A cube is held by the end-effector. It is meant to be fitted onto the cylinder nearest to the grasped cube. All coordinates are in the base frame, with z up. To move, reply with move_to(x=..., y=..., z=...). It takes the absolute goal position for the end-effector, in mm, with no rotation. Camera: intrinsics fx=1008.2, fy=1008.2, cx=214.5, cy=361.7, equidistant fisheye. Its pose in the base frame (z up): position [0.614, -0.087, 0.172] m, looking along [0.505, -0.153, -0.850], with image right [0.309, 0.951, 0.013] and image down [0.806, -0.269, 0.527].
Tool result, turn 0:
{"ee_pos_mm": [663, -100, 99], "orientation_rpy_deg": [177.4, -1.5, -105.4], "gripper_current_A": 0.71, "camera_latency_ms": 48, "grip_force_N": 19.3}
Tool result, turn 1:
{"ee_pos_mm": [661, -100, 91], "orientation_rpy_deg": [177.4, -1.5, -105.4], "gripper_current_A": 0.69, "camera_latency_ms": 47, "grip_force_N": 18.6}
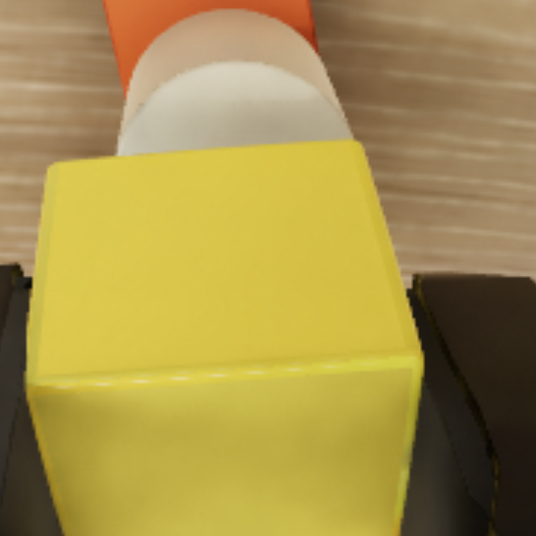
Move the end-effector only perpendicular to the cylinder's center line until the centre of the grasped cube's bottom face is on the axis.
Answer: move_to(x=661, y=-97, z=91)
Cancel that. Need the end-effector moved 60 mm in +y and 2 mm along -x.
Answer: move_to(x=659, y=-40, z=91)
